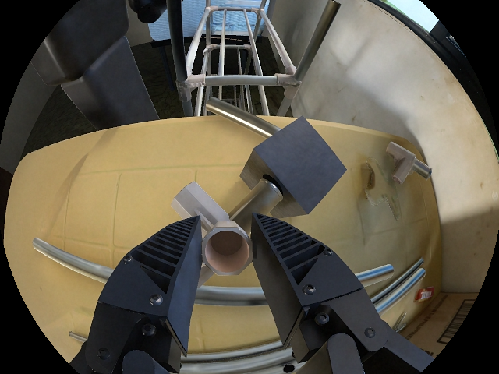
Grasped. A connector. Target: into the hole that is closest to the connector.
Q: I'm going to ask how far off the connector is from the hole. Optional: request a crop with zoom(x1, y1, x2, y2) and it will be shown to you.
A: zoom(180, 140, 330, 290)
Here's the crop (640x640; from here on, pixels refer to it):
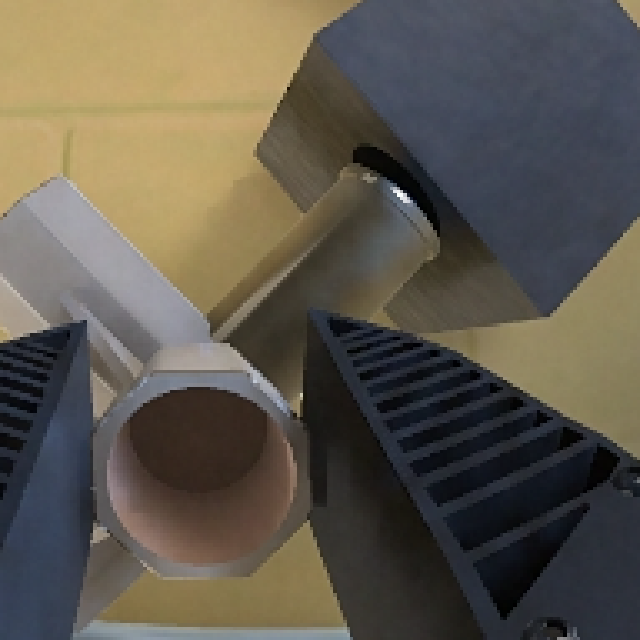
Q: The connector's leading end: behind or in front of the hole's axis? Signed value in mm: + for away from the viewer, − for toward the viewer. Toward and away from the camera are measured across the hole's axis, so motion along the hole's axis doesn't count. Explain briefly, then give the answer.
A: Leading end at [403, 197], hole at [394, 195]
Gap along the axis ≈ 2.7 mm
Pushed straight in, it lands at [413, 189]
Its miss has a component of 17.9 px toward the viewer
Scale that way ≈ 2.14 px/mm
Offset = 17.9 / 2.14 = 8.4 mm
Final answer: -8.4
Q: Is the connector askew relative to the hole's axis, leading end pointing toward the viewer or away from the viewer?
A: toward
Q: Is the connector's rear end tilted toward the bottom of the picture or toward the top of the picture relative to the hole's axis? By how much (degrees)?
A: 6° down
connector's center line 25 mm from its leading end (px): [307, 298]
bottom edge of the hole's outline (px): [434, 242]
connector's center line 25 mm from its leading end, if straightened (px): [299, 286]
